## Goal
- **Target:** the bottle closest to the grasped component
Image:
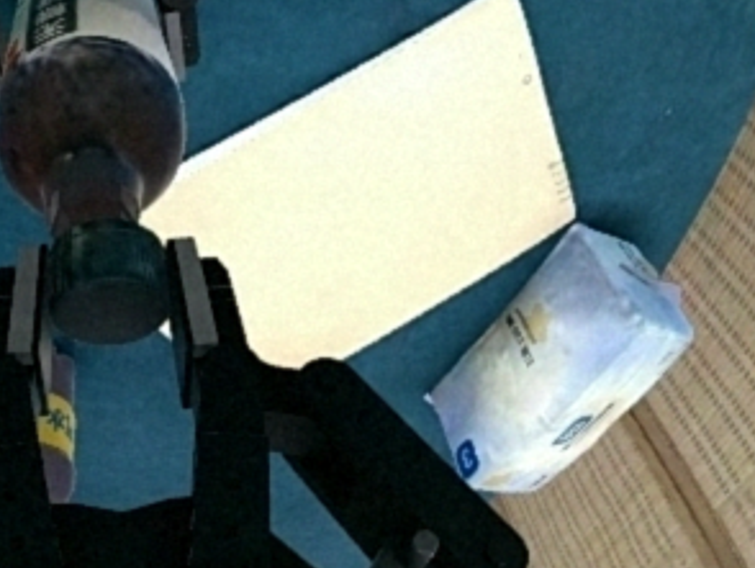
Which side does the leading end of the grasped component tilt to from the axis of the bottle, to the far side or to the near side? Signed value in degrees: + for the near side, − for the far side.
10
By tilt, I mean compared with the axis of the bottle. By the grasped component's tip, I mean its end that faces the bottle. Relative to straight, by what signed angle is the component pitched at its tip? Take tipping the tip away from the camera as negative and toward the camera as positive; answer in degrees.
+10°
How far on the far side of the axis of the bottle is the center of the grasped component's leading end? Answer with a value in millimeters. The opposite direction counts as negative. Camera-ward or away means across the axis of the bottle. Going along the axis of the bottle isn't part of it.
-4
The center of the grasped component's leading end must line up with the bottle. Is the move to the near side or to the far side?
far side
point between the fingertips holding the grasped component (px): (109, 286)
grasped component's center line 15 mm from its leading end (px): (109, 304)
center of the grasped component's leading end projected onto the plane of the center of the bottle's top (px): (104, 218)
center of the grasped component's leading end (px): (106, 255)
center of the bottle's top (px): (93, 230)
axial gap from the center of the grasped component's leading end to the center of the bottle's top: 15 mm
